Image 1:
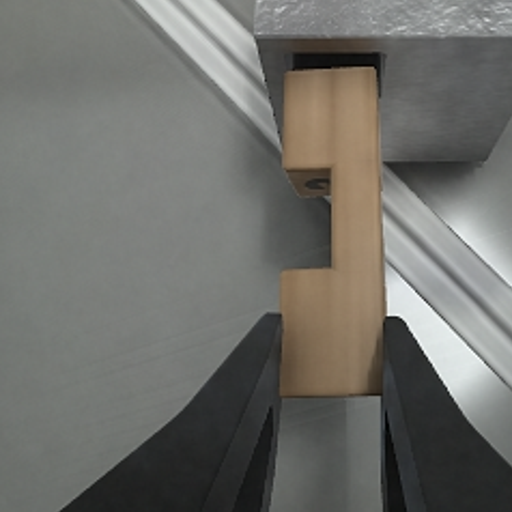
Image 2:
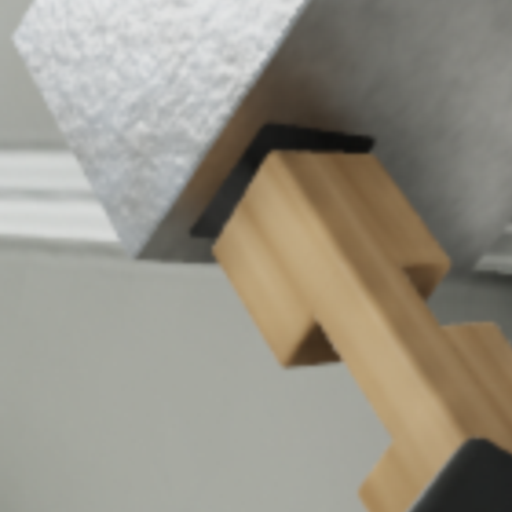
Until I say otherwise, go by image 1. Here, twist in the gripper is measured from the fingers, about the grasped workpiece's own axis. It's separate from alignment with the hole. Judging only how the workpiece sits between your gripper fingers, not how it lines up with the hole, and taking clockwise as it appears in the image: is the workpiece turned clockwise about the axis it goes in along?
No
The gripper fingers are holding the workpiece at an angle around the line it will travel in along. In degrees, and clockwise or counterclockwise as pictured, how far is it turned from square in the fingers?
5.2 degrees, counterclockwise
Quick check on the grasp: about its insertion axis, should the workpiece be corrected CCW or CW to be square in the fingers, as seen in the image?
CW
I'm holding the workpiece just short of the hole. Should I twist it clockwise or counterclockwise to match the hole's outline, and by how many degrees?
Clockwise, 5.3 degrees.
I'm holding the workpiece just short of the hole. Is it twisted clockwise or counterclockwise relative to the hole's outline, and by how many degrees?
Counterclockwise, 5.3 degrees.
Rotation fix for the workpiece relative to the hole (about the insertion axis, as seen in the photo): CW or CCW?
CW
